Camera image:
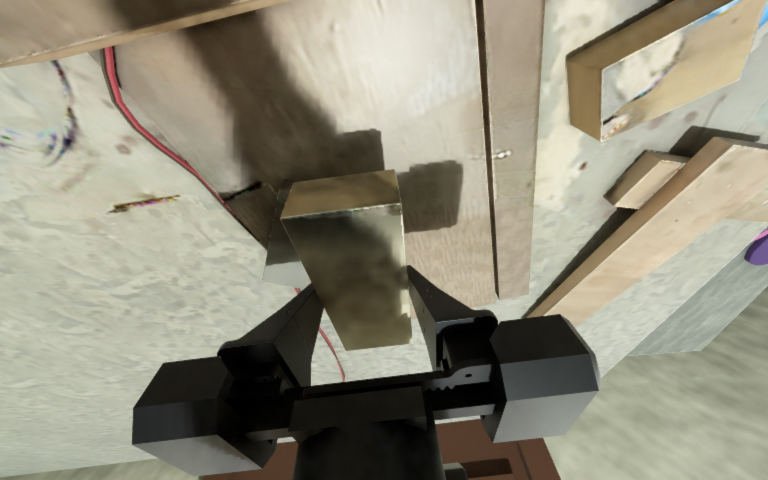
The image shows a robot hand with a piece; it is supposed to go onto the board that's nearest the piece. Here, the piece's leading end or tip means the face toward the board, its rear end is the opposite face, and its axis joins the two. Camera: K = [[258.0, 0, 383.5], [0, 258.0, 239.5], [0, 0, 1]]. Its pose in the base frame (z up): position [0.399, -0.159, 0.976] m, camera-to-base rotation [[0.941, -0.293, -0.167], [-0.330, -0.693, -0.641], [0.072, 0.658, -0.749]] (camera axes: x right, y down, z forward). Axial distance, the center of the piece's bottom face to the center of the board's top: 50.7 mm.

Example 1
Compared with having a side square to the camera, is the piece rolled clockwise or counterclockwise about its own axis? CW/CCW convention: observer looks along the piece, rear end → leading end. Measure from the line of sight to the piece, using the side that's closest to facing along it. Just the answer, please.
Counterclockwise
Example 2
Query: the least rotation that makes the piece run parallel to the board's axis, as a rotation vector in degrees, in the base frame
[-1, 1, 0]
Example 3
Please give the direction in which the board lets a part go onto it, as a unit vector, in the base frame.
[0.00, 0.00, -1.00]
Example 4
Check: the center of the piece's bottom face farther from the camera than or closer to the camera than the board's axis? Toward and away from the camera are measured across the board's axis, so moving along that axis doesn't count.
Closer
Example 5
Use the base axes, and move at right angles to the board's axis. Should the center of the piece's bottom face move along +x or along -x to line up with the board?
+x
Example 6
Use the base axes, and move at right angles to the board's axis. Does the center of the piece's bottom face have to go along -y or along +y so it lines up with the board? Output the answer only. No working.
-y
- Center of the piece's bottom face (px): (364, 261)
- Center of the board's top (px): (374, 229)
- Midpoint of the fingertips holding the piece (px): (367, 273)
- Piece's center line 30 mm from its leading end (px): (365, 294)
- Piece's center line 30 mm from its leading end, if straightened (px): (365, 293)
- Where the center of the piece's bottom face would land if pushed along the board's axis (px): (364, 222)
